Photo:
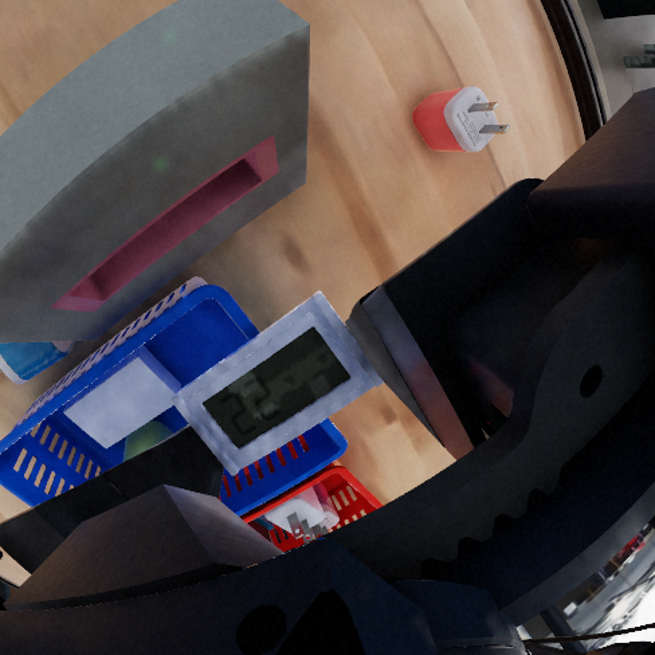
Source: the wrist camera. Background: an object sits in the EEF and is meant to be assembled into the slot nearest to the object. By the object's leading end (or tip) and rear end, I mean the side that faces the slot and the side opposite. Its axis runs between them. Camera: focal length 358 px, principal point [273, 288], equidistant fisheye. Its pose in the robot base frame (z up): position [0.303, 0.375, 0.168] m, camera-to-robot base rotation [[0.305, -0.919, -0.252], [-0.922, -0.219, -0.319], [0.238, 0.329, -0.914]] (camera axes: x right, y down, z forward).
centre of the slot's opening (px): [167, 232]
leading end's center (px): [244, 345]
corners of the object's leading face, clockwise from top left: [169, 399], [184, 386], [319, 289], [320, 291]
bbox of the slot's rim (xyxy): [67, 150, 262, 300]
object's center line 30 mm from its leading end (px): [299, 418]
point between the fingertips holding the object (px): [277, 382]
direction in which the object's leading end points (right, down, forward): [-0.59, -0.81, 0.03]
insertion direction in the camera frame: [-0.58, -0.80, 0.13]
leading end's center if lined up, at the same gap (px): [241, 343]
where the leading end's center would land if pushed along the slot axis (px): [180, 252]

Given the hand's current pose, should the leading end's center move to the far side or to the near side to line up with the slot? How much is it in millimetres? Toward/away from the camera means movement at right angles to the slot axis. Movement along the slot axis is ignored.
near side, 19 mm

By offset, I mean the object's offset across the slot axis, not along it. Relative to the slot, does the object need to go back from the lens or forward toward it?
Forward toward the lens, 19 mm.

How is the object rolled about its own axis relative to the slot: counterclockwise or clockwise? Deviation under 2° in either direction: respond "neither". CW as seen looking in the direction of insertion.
counterclockwise

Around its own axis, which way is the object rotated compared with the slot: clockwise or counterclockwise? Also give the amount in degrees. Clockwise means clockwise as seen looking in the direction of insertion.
counterclockwise, 7°

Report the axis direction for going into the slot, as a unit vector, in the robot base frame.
[0.53, 0.67, -0.52]

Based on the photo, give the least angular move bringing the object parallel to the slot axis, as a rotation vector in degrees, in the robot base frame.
[-5, 3, 0]

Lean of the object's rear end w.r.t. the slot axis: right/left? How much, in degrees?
right, 1°

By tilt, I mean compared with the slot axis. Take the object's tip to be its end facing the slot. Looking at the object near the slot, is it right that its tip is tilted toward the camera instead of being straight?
Yes
